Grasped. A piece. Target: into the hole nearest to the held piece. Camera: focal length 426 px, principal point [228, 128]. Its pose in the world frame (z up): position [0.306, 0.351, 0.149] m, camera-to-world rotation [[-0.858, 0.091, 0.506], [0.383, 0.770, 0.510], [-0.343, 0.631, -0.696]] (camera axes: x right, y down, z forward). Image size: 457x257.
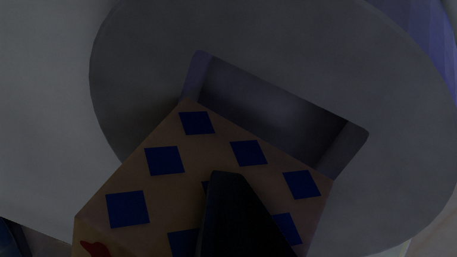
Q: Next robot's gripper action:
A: Tilt the piece's tail end 6° right, pivoting on its leading end. Shift the piece 16.8 mm to the near side. Then guide it straight in.

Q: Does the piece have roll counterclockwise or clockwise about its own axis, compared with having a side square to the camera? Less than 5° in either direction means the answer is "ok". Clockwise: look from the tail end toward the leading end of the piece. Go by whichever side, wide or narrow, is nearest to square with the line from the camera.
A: ok

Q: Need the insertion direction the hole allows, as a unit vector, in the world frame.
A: [0.00, 0.00, -1.00]

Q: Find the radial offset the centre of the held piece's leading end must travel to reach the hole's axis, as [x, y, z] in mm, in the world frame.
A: [-10.7, -13.0, 0.0]
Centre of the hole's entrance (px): [251, 149]
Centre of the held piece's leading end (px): [235, 183]
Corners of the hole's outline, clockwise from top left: [193, 45], [373, 132], [295, 227], [161, 161]
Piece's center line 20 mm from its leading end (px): [211, 222]
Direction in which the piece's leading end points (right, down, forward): [0.42, -0.57, 0.70]
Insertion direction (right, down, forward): [0.34, -0.63, 0.70]
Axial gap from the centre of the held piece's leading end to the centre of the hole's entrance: 4.1 mm
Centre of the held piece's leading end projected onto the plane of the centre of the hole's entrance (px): [238, 176]
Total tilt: 6°
